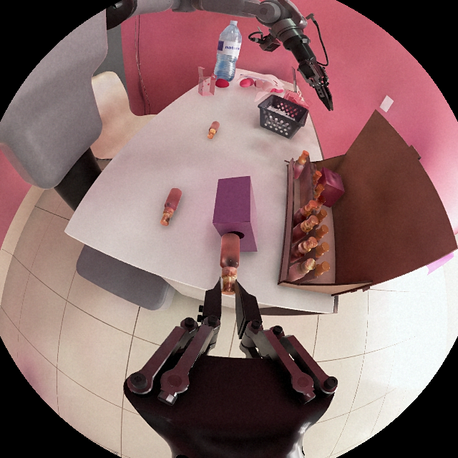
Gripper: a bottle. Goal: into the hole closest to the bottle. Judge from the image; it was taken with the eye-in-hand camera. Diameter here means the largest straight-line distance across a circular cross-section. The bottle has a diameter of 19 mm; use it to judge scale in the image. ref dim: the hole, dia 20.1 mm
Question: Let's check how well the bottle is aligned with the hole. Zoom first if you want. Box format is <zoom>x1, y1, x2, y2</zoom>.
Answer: <zoom>180, 220, 290, 330</zoom>
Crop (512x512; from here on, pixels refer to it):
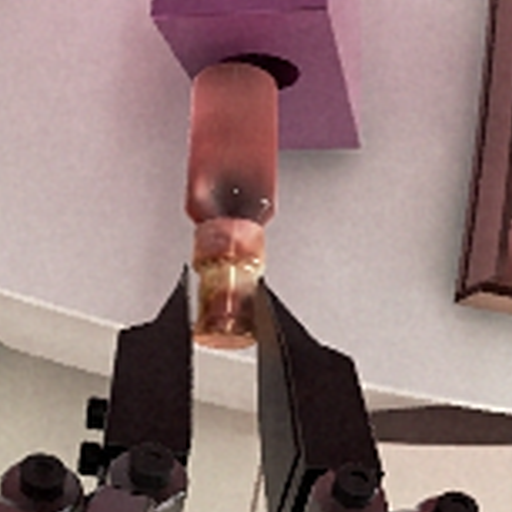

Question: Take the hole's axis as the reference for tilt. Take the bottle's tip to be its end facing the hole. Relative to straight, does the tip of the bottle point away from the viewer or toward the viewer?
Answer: away

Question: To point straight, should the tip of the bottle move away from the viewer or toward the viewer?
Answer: toward

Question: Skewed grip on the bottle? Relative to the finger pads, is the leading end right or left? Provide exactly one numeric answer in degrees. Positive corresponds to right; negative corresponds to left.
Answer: -3

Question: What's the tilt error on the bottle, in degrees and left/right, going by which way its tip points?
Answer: 2° left

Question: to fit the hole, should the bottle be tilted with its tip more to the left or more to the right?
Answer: right

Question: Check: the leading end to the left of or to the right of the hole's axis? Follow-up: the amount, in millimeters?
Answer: 4.7 mm left

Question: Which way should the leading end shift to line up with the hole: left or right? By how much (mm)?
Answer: 4.7 mm right

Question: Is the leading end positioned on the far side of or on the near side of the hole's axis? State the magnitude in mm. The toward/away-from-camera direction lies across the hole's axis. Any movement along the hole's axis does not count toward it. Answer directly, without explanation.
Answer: 2.4 mm to the near side
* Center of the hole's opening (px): [256, 73]
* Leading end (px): [235, 82]
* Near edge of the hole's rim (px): [258, 53]
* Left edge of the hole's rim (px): [211, 70]
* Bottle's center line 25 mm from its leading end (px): [231, 183]
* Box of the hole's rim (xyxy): [213, 53, 300, 91]
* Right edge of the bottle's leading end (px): [276, 83]
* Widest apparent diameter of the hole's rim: 87 px
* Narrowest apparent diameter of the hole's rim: 38 px
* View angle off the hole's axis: 65°
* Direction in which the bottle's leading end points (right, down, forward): [0.04, -0.82, 0.57]
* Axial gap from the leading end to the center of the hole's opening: 3.6 mm
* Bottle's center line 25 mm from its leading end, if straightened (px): [227, 189]
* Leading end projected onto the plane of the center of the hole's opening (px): [236, 67]
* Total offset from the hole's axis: 5.3 mm
